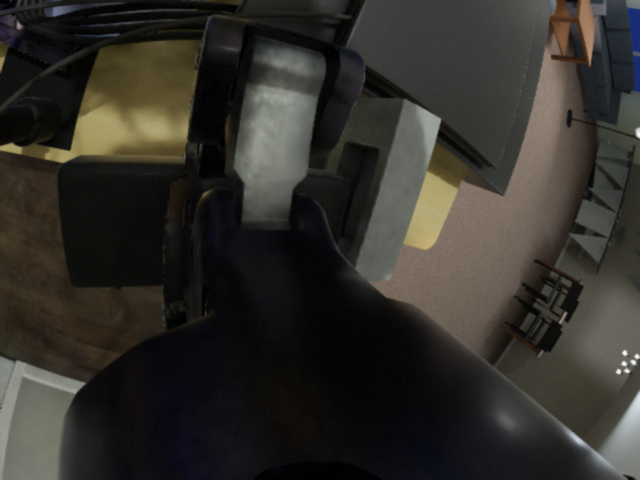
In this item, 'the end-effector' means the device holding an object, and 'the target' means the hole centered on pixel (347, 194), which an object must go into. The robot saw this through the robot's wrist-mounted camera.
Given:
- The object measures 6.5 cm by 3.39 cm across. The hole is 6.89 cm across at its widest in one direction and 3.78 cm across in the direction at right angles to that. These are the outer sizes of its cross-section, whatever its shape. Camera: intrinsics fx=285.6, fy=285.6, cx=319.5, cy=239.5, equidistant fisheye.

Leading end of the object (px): (330, 222)
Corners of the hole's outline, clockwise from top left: (345, 139), (381, 146), (348, 257), (319, 233)
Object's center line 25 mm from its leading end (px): (296, 221)
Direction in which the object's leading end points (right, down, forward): [0.86, -0.01, 0.51]
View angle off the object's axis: 57°
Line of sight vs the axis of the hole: 54°
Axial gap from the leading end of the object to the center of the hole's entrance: 3 mm
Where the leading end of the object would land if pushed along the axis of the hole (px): (333, 222)
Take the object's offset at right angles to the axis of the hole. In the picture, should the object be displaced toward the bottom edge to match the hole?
No
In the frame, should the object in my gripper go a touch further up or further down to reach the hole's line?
up
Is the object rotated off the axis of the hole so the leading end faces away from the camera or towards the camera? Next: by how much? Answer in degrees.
0°
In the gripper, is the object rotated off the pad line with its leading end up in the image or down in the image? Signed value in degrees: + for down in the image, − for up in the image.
0
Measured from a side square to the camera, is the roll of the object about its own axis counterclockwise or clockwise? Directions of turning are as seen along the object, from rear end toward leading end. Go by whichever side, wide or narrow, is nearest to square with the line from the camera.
Clockwise
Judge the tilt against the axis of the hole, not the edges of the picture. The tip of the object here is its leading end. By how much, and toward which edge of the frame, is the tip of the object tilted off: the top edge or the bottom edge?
3° toward the top edge
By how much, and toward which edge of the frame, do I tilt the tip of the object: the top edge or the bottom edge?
3° toward the bottom edge
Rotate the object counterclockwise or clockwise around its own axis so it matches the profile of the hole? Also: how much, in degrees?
0°
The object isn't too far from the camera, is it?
Yes, it is.
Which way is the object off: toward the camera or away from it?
Away from the camera, 11 mm.
